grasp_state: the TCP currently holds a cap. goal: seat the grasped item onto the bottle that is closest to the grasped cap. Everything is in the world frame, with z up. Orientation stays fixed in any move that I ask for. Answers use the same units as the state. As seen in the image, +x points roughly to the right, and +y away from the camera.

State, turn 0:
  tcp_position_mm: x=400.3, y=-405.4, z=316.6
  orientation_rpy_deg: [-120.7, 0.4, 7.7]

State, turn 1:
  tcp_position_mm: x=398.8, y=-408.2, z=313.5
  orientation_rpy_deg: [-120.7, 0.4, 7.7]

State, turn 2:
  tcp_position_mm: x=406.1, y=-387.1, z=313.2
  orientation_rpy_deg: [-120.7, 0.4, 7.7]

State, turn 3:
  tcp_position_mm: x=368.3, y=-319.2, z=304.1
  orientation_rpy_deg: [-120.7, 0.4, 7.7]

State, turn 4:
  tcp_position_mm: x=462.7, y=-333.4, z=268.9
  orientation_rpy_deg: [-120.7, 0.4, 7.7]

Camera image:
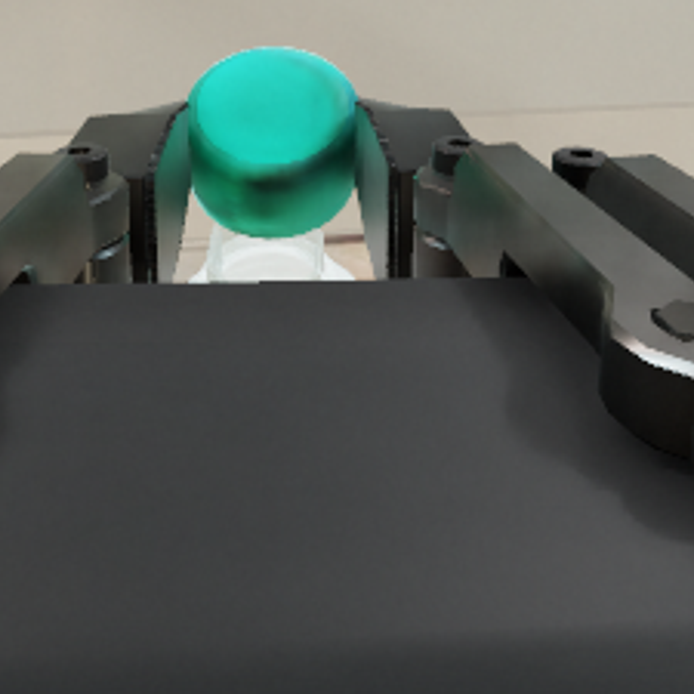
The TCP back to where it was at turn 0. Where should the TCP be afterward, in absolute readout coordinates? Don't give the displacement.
x=400.3, y=-405.4, z=316.6

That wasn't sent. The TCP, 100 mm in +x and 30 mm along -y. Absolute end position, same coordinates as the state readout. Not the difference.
x=562.7, y=-363.4, z=268.9
